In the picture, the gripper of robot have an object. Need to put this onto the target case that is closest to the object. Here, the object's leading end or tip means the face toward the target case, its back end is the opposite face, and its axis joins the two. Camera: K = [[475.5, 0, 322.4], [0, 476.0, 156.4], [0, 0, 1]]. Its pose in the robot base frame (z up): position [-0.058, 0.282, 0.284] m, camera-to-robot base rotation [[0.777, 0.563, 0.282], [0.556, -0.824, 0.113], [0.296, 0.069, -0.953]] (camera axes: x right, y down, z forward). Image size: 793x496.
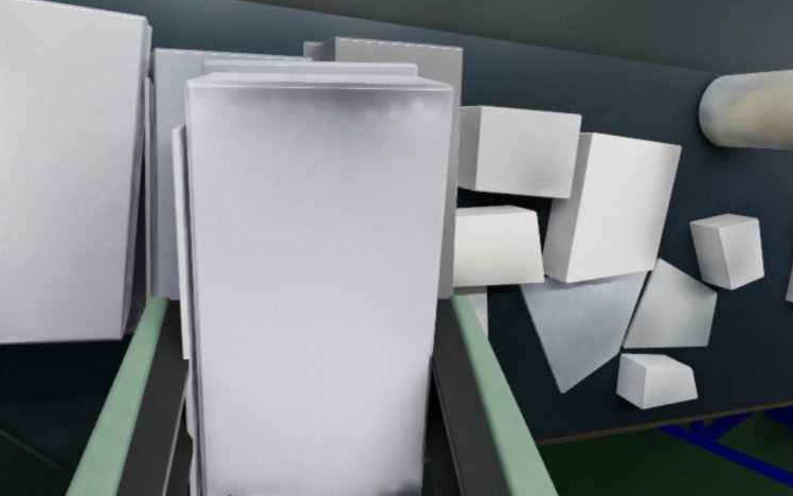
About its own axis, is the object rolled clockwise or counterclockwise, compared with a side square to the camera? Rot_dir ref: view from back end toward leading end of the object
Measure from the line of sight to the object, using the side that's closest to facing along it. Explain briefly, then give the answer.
Across its leading end, its midline runs from (209,266) to (404,266)
Square to the camera, that would run from (209,271) to (405,262)
So it's rolled about 3° clockwise
Answer: clockwise
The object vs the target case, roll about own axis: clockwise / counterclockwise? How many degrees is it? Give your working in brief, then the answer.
Across its leading end, its midline runs from (209,266) to (404,266)
Matched to the target case, that would run from (209,264) to (404,268)
So it's rolled about 1° counterclockwise
Answer: 1 degree counterclockwise
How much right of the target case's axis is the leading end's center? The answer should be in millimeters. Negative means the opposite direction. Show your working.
Leading end at (308,266), target case at (232,208)
Gap along the axis ≈ 31.5 mm
Pushed straight on, it lands at (283,239)
Its miss has a component of 50.5 px right
Scale that way ≈ 3.01 px/mm
Offset = 50.5 / 3.01 = 16.8 mm
Answer: 16.8
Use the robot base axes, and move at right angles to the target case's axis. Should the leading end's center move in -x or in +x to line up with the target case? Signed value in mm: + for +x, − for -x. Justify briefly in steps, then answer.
Move right ≈ -16.8 mm, along [0.81, 0.58, 0.00]
Move down in the image ≈ -11.6 mm, along [0.58, -0.81, 0.00]
x: -16.8 × 0.81 + -11.6 × 0.58 = -20.3 mm
Answer: -20.3
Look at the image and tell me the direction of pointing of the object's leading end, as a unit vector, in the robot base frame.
[0.11, 0.27, -0.96]
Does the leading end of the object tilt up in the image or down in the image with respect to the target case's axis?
up
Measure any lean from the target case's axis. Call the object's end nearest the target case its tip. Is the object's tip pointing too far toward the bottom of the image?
No
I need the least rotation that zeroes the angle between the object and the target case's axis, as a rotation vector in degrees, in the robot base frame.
[-16, 7, 0]
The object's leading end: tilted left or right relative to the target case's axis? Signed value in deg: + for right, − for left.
14
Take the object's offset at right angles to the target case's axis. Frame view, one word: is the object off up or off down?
down
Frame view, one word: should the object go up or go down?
up
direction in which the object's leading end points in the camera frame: [-0.05, -0.22, 0.97]
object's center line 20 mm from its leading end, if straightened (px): (330,291)
